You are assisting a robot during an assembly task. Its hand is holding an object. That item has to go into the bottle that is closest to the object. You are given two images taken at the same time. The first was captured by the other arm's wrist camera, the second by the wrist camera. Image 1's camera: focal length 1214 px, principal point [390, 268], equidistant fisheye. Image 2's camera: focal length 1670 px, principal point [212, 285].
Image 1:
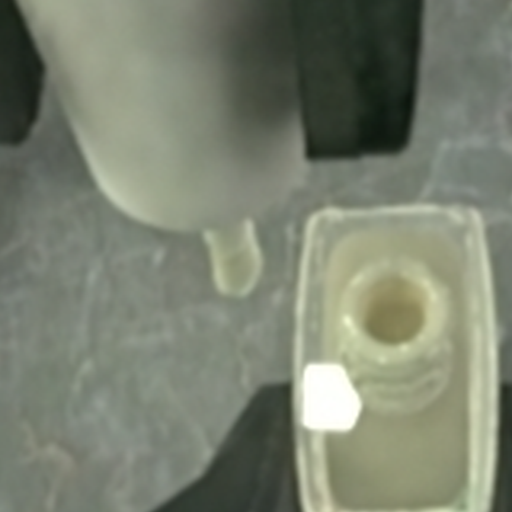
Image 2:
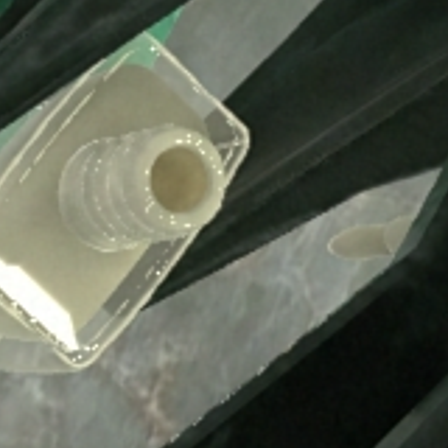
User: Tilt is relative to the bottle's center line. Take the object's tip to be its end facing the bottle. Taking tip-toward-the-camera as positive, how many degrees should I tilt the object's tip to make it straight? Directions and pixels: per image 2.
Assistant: 4 degrees

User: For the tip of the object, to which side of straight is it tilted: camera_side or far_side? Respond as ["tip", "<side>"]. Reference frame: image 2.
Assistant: ["tip", "far_side"]

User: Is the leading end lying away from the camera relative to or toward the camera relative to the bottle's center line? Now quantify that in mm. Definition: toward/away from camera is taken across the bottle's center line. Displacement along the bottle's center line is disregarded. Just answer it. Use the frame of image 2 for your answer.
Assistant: Away, 9.0 mm

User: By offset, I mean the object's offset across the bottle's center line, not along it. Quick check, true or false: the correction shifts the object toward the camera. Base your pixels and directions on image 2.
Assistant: True
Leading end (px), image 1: [242, 284]
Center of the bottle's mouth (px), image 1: [393, 309]
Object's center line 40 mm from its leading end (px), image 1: [171, 14]
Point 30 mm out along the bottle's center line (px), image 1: [382, 180]
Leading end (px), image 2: [338, 245]
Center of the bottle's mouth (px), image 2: [181, 179]
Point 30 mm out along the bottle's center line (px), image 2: [368, 136]
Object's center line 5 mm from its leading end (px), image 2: [367, 242]
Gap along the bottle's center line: 11.5 mm
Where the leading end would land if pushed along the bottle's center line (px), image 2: [270, 255]
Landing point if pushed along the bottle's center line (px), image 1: [259, 323]

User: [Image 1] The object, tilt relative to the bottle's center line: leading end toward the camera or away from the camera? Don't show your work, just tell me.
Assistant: Toward

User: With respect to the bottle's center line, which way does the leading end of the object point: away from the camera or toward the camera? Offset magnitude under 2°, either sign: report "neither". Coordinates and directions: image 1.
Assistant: Toward

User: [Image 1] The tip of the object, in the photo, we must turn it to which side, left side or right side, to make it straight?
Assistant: right

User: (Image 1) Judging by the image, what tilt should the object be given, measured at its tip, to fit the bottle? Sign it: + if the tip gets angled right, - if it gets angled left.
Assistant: 3°
